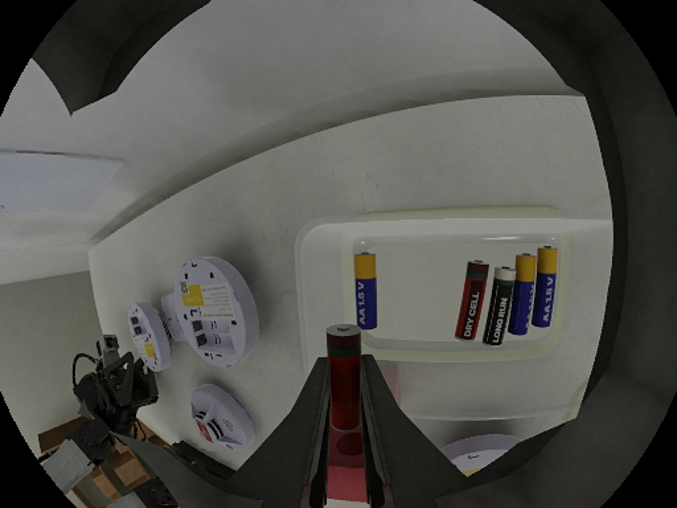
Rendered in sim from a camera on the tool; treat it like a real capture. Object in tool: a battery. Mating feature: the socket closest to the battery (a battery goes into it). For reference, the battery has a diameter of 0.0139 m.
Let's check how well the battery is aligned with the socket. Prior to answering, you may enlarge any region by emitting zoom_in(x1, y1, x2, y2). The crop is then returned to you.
zoom_in(290, 320, 470, 500)
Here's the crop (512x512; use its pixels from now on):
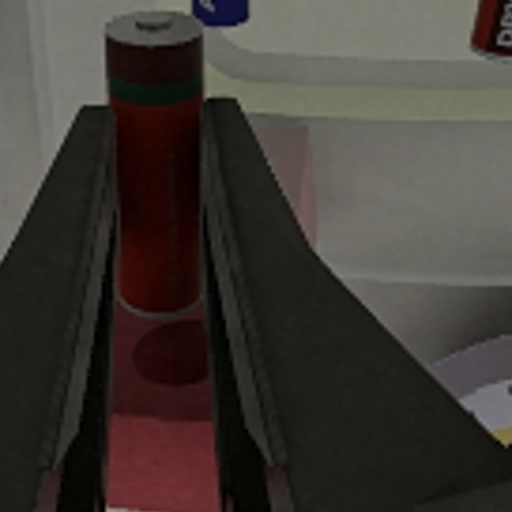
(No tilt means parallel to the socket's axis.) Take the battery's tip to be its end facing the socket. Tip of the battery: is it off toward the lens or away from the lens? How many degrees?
Away from the lens, 2°
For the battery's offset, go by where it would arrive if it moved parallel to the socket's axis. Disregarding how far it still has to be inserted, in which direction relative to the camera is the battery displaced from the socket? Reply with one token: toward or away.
away
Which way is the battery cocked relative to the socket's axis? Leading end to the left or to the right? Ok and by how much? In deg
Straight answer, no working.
left, 8 degrees
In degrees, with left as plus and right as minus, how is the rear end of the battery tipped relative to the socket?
-8°
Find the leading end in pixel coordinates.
(160, 293)
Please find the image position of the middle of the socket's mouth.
(181, 351)
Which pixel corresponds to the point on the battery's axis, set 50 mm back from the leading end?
(154, 18)
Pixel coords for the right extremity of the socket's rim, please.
(231, 340)
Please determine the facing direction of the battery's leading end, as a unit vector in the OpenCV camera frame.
[0.03, 1.00, 0.06]
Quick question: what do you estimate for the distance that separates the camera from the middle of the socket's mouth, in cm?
13.1 cm
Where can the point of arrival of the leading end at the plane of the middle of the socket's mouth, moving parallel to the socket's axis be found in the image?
(171, 340)
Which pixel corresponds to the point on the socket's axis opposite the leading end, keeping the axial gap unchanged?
(171, 304)
